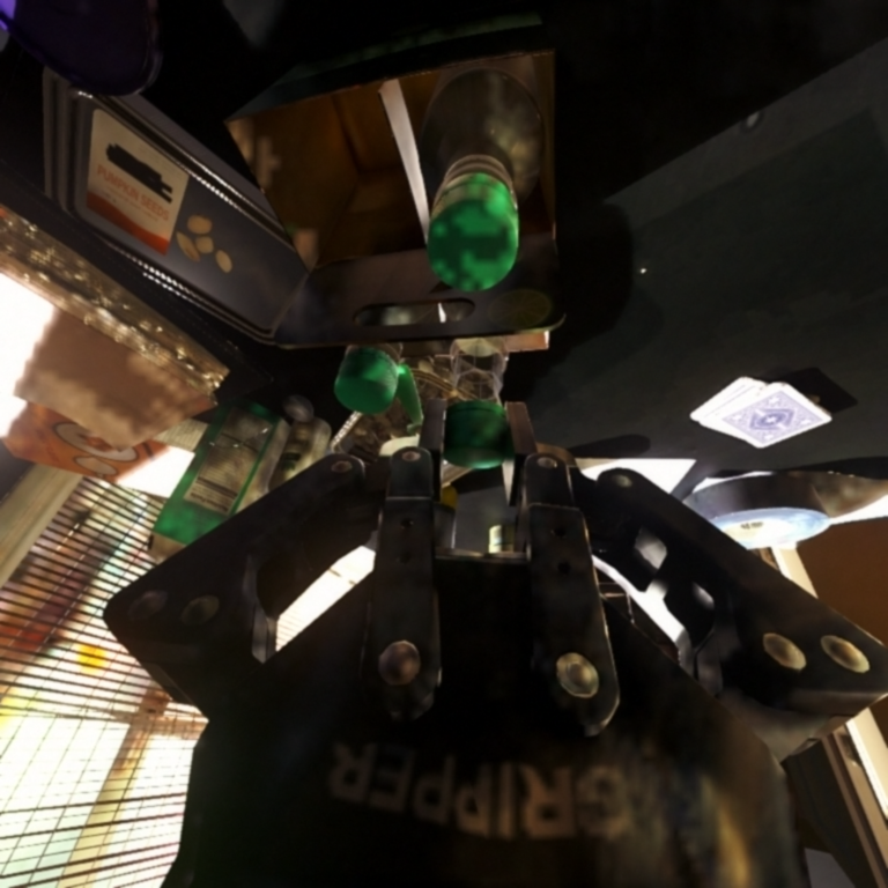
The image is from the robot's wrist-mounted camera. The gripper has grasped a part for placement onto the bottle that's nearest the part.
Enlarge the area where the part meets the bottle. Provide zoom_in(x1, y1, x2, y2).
zoom_in(370, 340, 540, 510)
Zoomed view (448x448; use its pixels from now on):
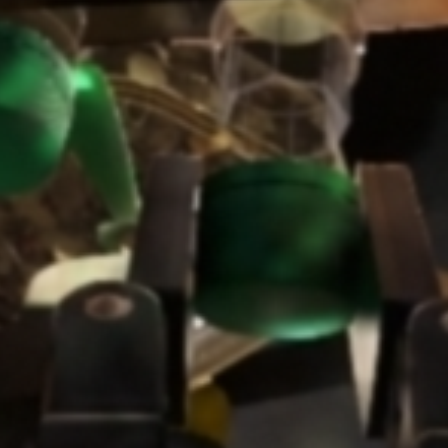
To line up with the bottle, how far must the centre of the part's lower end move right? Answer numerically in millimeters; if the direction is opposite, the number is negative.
-0.3
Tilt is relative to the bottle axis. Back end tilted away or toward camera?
away
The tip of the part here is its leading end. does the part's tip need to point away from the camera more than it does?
yes
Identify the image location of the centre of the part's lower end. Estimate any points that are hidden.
(278, 200)
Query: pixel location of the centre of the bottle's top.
(281, 123)
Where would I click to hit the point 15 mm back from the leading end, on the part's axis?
(275, 295)
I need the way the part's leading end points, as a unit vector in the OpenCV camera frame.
[0.06, -0.92, 0.38]
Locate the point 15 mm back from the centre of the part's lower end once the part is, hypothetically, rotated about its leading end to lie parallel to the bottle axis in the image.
(273, 285)
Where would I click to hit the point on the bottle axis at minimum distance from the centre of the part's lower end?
(276, 200)
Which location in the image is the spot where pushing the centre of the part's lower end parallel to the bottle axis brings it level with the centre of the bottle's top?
(283, 123)
